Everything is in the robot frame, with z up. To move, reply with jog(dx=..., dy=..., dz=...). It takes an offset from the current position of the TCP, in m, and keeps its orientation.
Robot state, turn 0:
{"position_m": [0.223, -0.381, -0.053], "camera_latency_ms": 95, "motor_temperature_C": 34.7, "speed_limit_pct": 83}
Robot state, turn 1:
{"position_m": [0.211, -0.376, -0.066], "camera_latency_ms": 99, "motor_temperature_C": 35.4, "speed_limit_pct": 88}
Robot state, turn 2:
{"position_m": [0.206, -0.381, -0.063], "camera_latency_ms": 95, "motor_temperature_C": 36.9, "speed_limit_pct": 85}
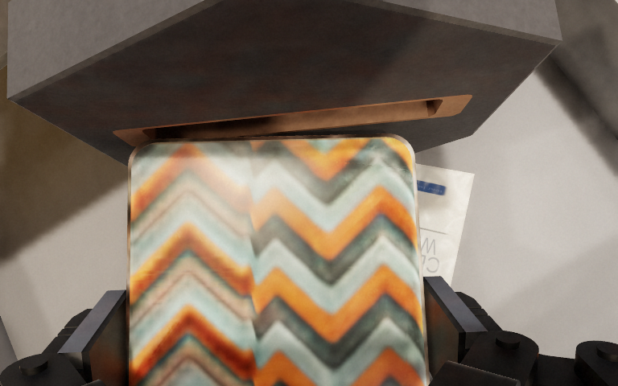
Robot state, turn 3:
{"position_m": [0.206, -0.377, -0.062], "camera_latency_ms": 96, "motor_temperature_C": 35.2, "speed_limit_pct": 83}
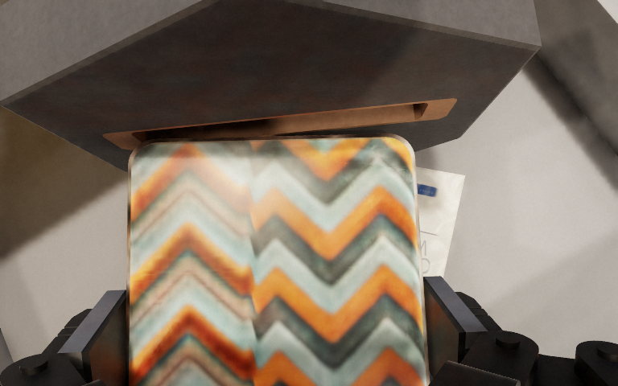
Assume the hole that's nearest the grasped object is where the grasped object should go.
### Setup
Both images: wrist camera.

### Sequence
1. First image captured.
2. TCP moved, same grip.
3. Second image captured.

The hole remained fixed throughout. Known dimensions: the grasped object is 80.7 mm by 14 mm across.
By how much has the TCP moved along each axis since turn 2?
[0.000, 0.004, 0.001]
